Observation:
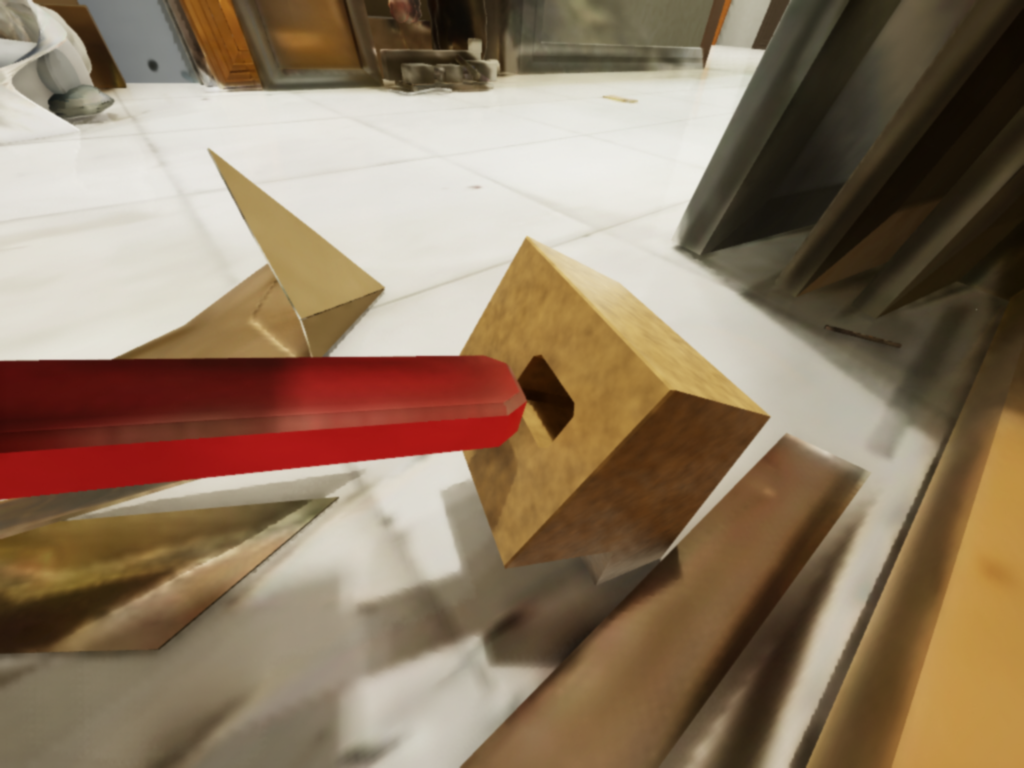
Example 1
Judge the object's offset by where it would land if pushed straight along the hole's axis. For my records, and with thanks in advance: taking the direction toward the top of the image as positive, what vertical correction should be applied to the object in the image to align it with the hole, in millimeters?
+0.8 mm
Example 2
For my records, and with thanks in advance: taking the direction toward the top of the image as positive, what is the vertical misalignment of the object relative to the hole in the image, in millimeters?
-0.8 mm
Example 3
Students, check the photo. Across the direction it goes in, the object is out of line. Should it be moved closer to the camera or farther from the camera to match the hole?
Closer
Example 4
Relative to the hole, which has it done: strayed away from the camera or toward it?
away
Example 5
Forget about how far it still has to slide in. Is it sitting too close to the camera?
No
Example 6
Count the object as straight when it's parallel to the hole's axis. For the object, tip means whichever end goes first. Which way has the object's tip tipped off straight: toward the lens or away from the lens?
Toward the lens, by 15°.
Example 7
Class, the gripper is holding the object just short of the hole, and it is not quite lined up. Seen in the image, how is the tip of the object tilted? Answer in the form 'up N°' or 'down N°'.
up 12°
